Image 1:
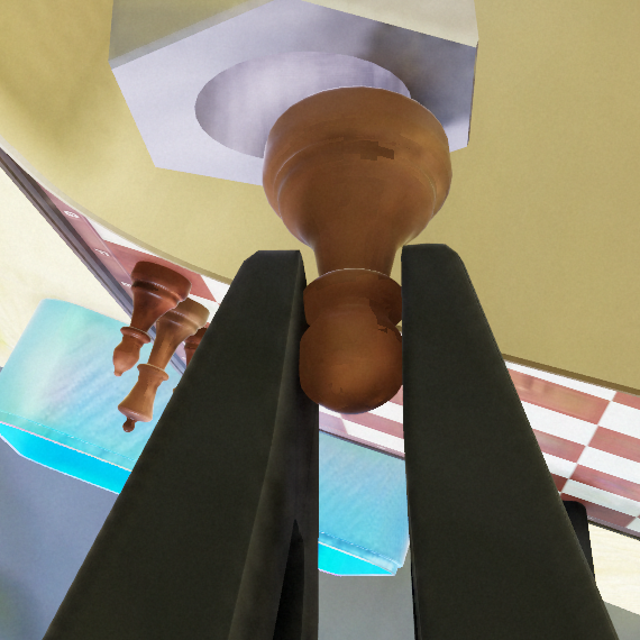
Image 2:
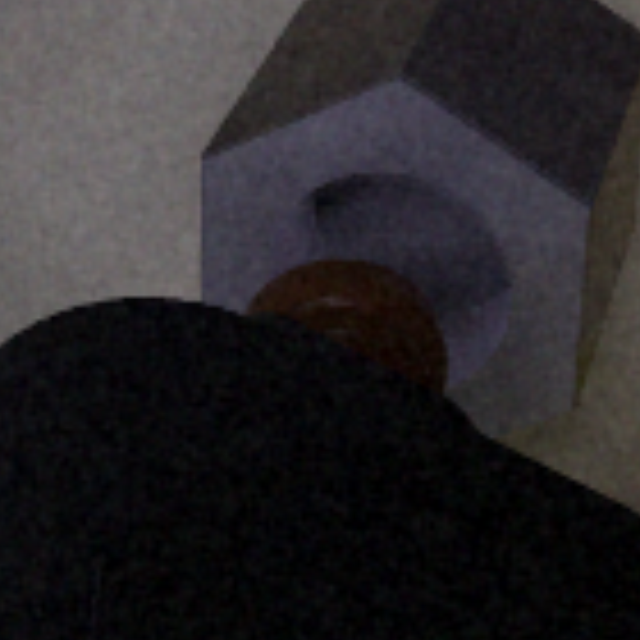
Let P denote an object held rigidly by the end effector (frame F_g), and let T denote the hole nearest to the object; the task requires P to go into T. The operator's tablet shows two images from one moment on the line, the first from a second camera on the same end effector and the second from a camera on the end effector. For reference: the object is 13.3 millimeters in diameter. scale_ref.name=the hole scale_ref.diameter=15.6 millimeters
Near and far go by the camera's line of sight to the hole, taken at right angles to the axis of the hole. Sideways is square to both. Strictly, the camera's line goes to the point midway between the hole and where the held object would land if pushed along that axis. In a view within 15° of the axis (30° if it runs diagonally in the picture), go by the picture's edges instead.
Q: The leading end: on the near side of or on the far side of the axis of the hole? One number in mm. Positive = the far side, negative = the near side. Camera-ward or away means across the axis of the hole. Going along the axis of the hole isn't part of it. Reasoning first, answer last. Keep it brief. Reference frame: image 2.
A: Image 2: leading end at (340, 344), hole at (389, 286)
Image 1: leading end at (357, 149), hole at (304, 111)
Let g be the gap along the axis, d the offset away from image 2's camera, and s the offset to the right in image 2
s ≈ -1.2 mm
In image 2 it looks 4.6 mm out along the axis: 0.47 g + 0.88 d + 0.01 s = 4.6
In image 1 it looks 2.8 mm out along the axis: 0.86 g - 0.12 d - 0.49 s = 2.8
Solving: g = 3.1 mm, d = 3.6 mm
Answer: 3.6

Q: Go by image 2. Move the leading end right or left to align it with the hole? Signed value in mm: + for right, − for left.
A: 1.2

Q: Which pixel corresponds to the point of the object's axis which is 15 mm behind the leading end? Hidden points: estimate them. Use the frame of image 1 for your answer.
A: (356, 328)

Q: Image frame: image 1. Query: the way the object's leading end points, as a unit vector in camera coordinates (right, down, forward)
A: [-0.04, -0.70, 0.71]

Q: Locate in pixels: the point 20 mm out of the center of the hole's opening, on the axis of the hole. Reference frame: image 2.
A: (317, 438)

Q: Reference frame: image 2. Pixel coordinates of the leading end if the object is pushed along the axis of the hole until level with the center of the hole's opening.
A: (350, 322)

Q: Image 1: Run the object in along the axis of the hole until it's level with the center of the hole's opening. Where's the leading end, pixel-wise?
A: (355, 112)
